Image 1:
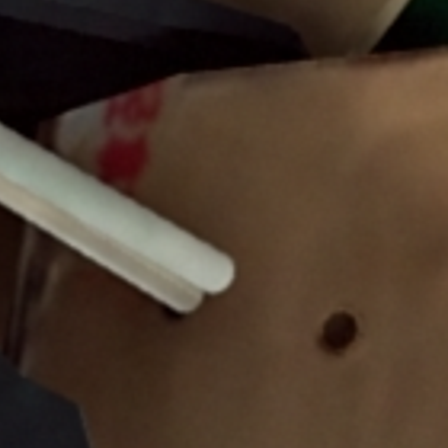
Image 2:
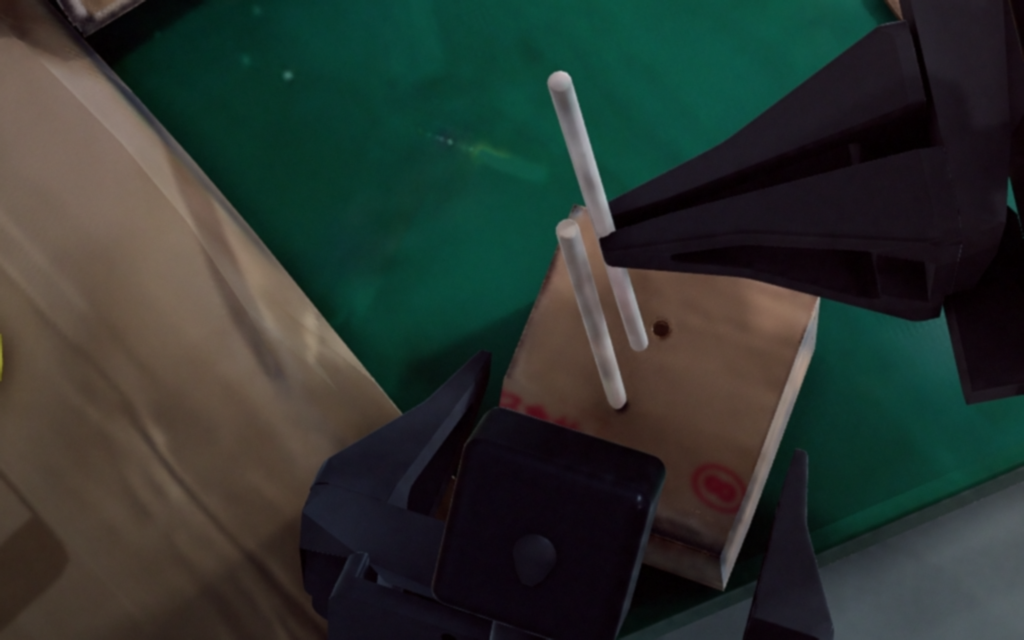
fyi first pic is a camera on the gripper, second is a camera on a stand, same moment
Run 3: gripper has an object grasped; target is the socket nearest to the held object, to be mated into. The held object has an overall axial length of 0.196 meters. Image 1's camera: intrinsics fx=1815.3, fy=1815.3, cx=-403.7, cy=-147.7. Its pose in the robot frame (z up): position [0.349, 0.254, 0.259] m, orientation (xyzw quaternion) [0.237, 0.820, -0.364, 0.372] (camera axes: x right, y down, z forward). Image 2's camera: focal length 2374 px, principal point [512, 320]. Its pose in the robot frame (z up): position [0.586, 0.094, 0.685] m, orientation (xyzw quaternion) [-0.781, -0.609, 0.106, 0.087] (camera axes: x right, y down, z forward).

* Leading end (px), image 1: [220, 275]
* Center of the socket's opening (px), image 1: [340, 330]
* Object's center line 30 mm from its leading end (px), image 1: [46, 175]
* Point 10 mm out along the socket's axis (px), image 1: [287, 303]
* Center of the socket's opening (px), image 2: [660, 328]
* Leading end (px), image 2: [639, 343]
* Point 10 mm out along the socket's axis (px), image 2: [660, 318]
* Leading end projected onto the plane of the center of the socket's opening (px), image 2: [639, 354]
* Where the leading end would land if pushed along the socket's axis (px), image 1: [278, 304]
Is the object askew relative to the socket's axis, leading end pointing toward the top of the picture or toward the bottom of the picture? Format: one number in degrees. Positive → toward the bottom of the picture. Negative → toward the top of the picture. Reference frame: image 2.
-0.5
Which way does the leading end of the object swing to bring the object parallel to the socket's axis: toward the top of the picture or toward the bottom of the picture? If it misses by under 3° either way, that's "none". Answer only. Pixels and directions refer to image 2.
none
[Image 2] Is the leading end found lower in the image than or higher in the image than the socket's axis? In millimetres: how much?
Lower, 6.9 mm
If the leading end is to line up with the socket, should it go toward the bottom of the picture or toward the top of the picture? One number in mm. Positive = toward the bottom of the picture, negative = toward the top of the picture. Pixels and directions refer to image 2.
-6.9
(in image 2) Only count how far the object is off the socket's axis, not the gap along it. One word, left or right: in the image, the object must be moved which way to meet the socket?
right
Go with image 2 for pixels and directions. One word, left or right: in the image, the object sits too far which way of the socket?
left
